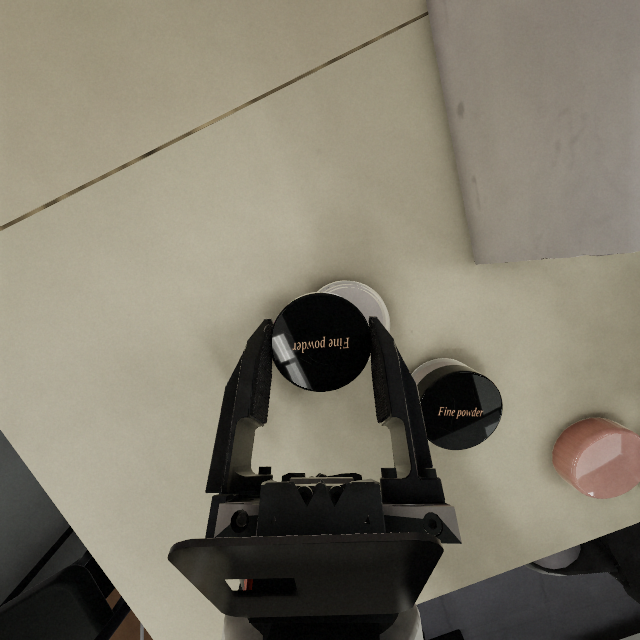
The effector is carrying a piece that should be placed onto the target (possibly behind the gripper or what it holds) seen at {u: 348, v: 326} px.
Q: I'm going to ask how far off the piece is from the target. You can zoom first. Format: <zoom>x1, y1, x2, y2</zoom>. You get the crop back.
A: <zoom>210, 190, 460, 440</zoom>
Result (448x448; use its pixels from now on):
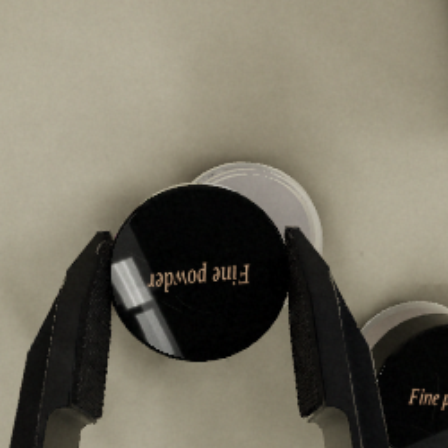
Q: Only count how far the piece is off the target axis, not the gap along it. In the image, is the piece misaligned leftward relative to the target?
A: Yes
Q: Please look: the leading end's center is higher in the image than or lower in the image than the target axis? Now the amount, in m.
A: lower, 0.006 m
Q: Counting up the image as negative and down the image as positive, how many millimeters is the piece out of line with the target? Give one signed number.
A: +6 mm
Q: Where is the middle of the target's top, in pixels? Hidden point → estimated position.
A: (248, 245)
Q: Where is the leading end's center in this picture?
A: (198, 267)
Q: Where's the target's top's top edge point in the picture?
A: (249, 168)
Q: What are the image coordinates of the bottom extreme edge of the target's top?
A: (246, 317)
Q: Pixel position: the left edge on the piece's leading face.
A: (113, 267)
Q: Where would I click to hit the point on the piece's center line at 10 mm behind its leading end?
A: (198, 275)
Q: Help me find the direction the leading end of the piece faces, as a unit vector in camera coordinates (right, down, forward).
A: [-0.01, -0.16, 0.99]
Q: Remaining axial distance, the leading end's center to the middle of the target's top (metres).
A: Hard to tell when looking along the axis: roughly 0.000 to 0.012 m. A look from the side would settle it.
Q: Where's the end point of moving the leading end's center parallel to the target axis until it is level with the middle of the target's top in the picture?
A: (197, 262)
